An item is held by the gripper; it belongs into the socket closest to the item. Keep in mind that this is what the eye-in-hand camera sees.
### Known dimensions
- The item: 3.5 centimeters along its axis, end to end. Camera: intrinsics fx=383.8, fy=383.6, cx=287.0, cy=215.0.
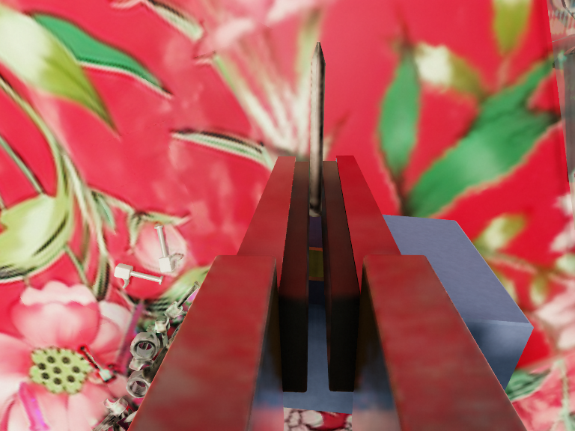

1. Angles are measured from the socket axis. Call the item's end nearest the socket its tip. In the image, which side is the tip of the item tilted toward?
Right

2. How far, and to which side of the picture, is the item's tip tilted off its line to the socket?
4° to the right

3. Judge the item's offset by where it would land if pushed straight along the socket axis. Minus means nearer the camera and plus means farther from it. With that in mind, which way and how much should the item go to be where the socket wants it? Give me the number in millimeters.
-8.2 mm

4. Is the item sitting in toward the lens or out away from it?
out

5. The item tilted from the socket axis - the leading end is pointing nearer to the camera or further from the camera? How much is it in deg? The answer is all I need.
7 deg further
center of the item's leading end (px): (315, 212)
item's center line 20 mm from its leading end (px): (317, 124)
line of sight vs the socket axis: 57 deg
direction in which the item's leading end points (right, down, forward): [0.02, 0.84, 0.54]
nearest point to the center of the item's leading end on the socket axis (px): (317, 230)
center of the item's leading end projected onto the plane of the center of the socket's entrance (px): (312, 242)
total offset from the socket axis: 8.3 mm
